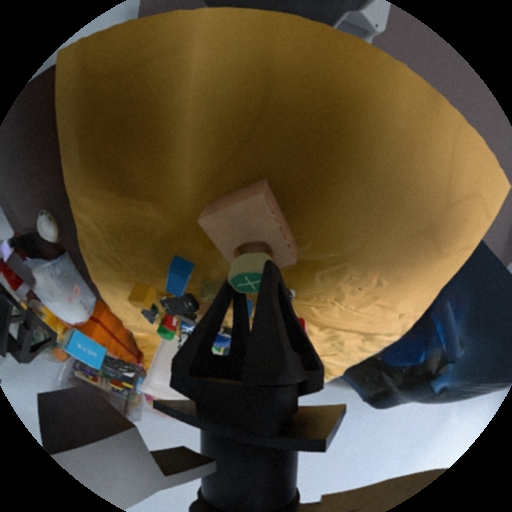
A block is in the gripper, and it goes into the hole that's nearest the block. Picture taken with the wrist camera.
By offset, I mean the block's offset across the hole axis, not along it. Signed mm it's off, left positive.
-1.7 mm
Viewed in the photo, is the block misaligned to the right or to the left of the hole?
Right
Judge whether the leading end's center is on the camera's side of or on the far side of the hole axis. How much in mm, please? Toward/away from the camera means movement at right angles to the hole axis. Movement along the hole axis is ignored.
Camera's side, 3.4 mm
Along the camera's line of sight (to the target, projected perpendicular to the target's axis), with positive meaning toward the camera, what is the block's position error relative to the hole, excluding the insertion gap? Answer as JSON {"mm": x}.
{"mm": 3.4}
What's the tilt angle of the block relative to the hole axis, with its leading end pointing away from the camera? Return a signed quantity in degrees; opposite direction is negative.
-1
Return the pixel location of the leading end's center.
x=253, y=265
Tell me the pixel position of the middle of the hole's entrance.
x=253, y=254
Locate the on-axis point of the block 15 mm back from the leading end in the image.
x=250, y=281
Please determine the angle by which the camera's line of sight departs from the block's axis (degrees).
48°
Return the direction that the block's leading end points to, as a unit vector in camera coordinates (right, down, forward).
[0.14, -0.69, 0.71]
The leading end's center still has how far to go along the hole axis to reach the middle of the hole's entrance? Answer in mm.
15.1 mm
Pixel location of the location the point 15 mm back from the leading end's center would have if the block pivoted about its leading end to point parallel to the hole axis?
x=250, y=281
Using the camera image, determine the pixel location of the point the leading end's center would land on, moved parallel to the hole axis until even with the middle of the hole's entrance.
x=255, y=251
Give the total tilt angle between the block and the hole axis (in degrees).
2°
